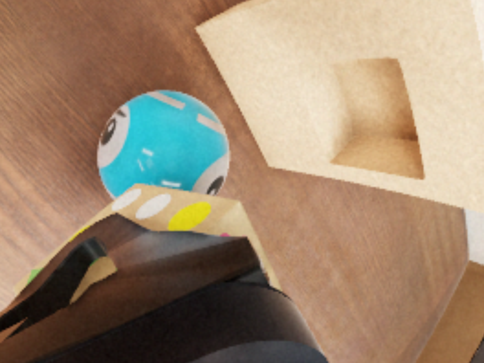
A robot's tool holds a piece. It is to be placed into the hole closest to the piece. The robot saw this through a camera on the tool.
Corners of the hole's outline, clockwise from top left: (288, 66), (398, 57), (425, 181), (328, 163)
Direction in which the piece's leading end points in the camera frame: [0.68, -0.64, 0.35]
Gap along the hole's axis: 89 mm
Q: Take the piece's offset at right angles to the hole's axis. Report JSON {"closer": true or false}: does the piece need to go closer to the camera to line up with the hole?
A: {"closer": false}
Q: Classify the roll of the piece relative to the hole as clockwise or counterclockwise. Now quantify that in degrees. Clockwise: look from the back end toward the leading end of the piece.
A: Counterclockwise, 1°
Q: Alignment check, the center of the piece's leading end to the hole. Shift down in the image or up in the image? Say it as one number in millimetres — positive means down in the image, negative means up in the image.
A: 0
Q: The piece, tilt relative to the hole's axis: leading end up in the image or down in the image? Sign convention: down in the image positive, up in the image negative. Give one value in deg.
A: 0
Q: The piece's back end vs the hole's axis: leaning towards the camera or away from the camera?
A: Towards
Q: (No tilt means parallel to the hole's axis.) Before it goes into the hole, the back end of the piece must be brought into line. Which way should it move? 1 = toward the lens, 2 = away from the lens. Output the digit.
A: 2
